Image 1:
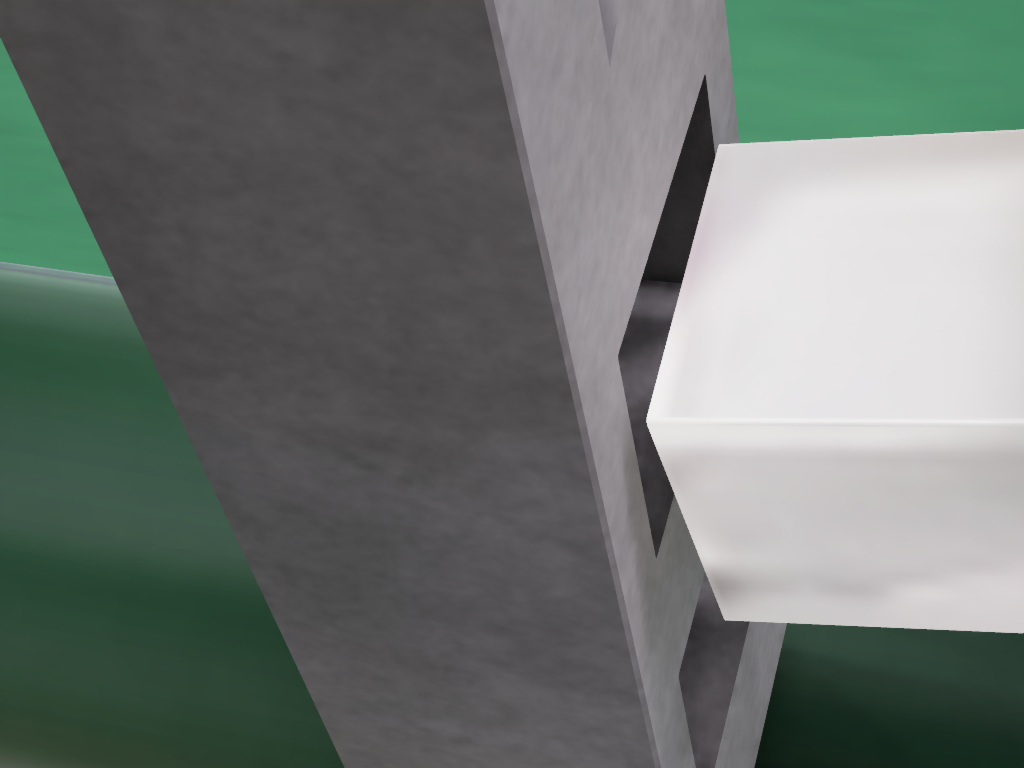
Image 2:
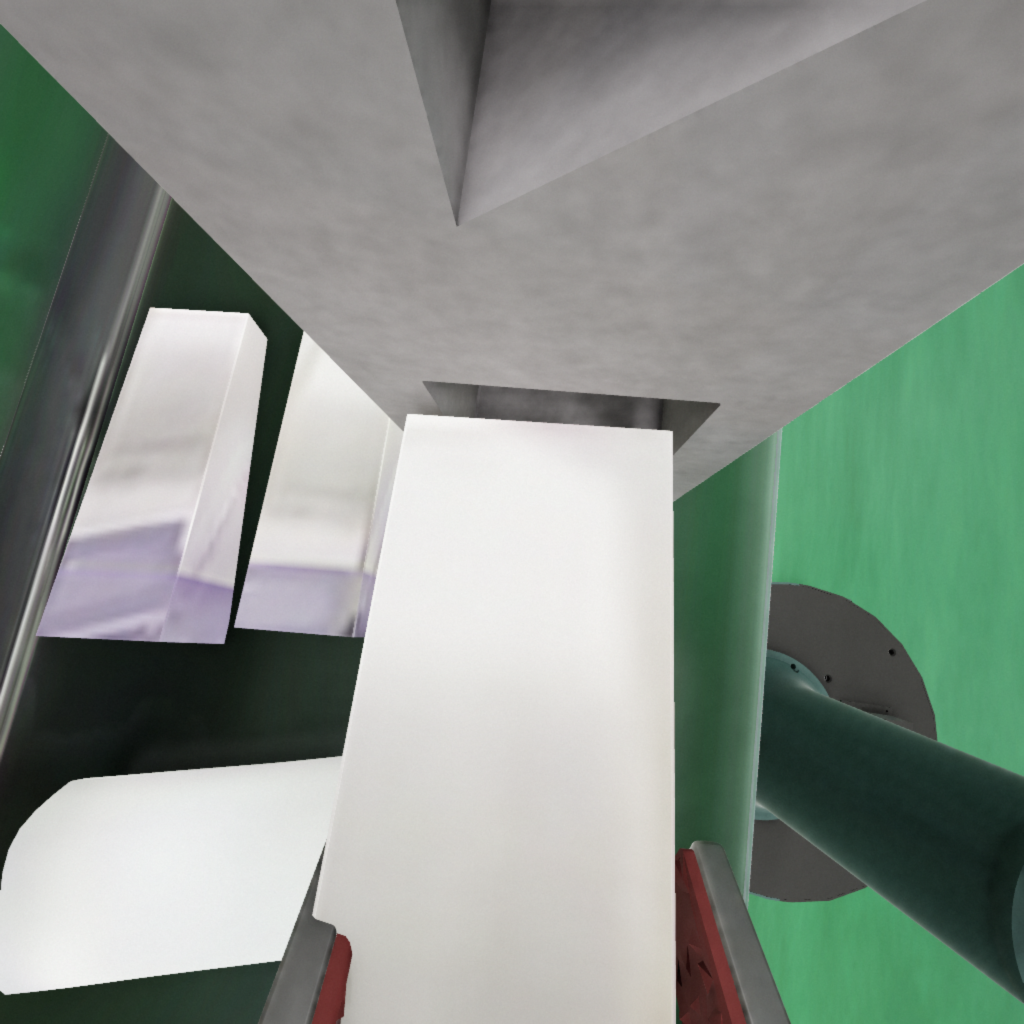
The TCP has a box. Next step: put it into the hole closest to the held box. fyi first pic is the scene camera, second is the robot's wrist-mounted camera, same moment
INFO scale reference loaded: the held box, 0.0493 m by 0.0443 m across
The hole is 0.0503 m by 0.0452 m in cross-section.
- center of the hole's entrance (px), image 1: [680, 318]
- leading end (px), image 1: [722, 383]
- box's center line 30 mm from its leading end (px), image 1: [940, 382]
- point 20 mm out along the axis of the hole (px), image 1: [824, 334]
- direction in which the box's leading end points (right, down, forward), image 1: [-0.92, 0.00, 0.38]
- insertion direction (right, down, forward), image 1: [-0.95, -0.12, 0.29]
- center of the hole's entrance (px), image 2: [563, 435]
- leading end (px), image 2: [536, 469]
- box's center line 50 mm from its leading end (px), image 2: [515, 702]
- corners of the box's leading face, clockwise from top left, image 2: [405, 413], [673, 430], [626, 507], [449, 493]
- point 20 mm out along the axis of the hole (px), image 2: [553, 526]
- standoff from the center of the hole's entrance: 6.5 mm
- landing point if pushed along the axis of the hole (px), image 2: [539, 442]
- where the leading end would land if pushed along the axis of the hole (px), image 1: [676, 377]

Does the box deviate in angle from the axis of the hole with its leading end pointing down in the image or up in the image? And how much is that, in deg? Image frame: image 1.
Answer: down, 7°

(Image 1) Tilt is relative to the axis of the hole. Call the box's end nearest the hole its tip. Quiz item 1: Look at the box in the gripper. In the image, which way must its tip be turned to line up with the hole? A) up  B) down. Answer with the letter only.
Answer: A

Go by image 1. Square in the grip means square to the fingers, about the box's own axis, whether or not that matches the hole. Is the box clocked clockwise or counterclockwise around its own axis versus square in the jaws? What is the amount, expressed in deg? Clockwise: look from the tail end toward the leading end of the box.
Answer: counterclockwise, 7°

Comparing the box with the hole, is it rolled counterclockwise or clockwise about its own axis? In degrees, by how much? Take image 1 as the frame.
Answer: clockwise, 1°

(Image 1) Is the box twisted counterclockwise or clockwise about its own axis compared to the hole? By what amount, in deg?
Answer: clockwise, 1°

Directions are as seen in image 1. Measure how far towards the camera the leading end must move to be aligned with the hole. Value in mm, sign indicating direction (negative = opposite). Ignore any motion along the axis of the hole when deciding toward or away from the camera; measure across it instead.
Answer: +1.9

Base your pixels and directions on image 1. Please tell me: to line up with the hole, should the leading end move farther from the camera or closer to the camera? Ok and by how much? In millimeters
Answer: closer, 1.9 mm

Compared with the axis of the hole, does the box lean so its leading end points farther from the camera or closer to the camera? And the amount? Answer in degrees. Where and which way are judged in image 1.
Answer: farther, 6°

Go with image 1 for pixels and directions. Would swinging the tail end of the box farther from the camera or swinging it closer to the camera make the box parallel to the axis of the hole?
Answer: farther

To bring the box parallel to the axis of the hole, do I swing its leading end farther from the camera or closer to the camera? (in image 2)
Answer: closer

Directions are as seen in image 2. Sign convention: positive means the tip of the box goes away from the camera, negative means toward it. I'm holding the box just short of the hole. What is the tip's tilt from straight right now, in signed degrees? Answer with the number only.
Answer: 9
